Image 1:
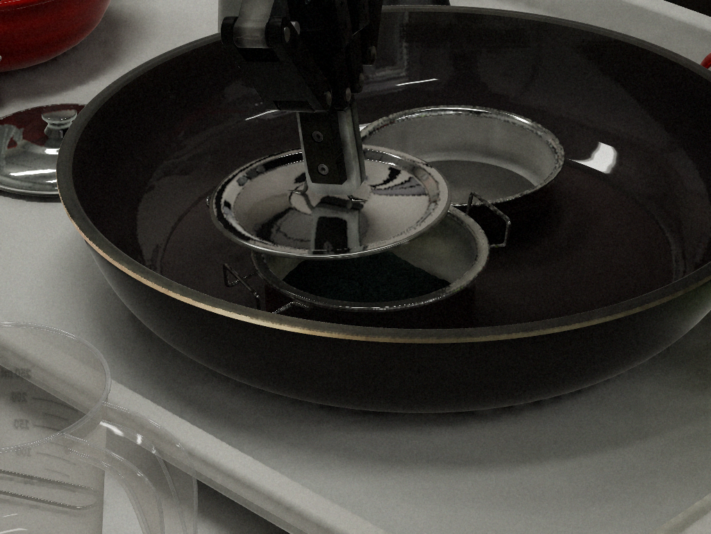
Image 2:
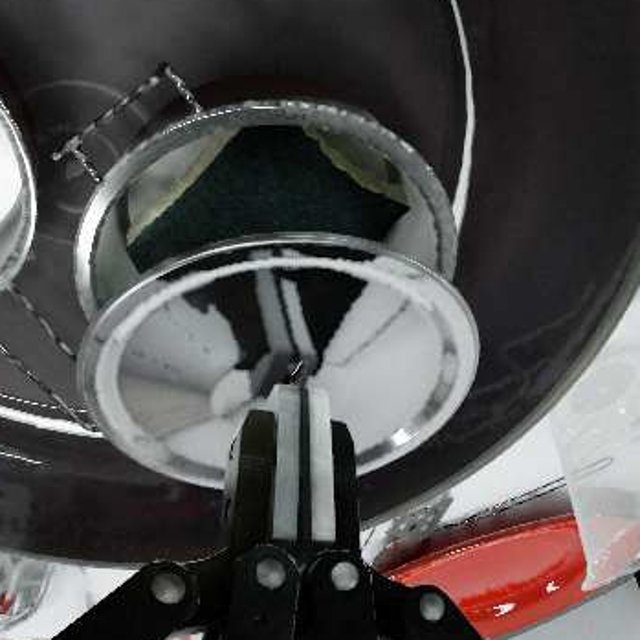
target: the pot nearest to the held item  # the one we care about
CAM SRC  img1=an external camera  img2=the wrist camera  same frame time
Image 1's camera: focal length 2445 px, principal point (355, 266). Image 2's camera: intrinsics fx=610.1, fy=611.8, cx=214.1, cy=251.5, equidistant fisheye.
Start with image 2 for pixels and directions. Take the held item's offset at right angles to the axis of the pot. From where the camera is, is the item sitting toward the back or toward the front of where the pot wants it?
back
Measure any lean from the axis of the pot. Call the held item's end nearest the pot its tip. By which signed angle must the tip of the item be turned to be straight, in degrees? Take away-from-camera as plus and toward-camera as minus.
+2°
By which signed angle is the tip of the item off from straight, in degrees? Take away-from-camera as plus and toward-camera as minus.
-2°
